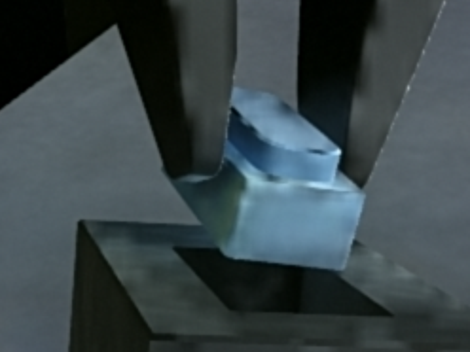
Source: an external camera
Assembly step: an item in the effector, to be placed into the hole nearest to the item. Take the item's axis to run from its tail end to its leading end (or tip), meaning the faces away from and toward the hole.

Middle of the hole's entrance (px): [271, 278]

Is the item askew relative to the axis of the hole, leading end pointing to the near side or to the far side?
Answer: Far side

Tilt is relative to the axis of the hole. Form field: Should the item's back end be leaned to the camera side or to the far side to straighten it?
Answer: The back end should be leaned 9° to the far side.
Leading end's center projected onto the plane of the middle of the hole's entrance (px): [243, 247]

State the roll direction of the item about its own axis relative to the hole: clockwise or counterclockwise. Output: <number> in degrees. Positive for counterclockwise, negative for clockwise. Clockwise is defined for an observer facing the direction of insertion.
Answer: 6

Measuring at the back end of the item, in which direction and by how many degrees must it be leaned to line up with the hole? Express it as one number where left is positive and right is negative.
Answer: +9°

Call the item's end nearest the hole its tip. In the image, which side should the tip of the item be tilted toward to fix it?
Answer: Right
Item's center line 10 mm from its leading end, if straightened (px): [253, 142]
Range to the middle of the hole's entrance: 14.6 cm
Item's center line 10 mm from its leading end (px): [264, 146]
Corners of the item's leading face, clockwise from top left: [159, 169], [262, 182], [346, 271], [225, 257]
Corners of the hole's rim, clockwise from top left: [170, 246], [304, 252], [397, 317], [230, 311]

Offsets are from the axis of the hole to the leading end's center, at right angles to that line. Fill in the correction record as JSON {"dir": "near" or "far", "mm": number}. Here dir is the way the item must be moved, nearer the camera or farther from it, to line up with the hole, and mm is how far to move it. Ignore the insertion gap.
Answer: {"dir": "near", "mm": 18.2}

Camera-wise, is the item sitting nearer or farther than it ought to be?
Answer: farther
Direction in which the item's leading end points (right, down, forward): [-0.20, 0.91, 0.37]
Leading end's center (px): [246, 216]

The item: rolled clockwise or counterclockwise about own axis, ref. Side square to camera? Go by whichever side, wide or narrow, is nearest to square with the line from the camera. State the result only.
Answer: Counterclockwise
